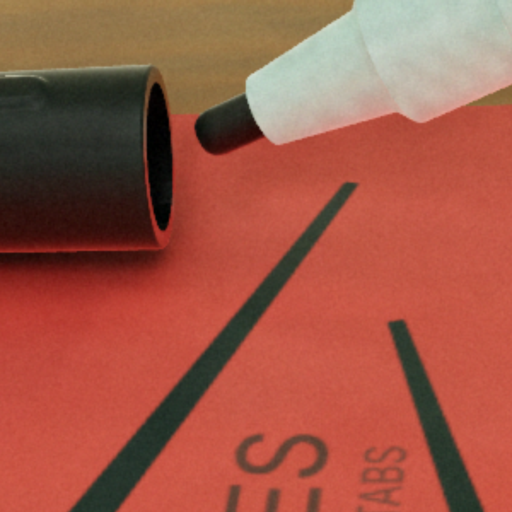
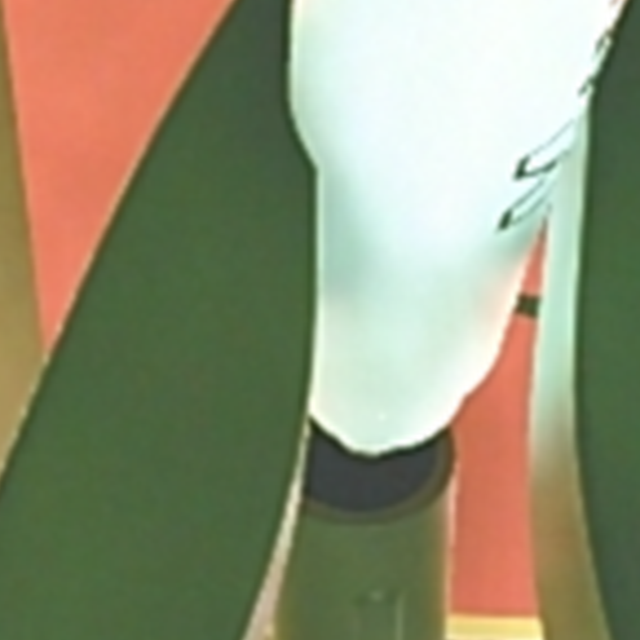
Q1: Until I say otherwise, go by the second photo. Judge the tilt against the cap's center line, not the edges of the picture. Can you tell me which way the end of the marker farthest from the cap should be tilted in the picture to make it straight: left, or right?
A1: Left
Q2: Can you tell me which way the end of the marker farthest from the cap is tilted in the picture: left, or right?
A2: Right
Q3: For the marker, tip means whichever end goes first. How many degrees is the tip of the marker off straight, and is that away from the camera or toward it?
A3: 25°, away from the camera
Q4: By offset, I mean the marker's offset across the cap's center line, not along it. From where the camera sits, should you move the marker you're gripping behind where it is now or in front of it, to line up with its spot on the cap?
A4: Behind
